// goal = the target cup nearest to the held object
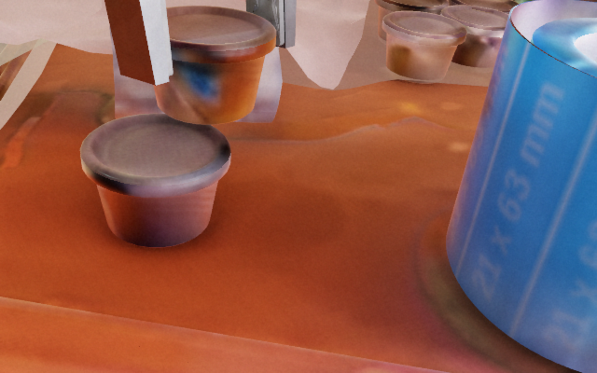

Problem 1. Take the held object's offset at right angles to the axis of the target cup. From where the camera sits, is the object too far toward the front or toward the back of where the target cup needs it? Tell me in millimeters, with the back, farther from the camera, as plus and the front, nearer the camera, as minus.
+23.2 mm

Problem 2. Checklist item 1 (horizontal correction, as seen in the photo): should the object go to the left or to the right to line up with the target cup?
Left
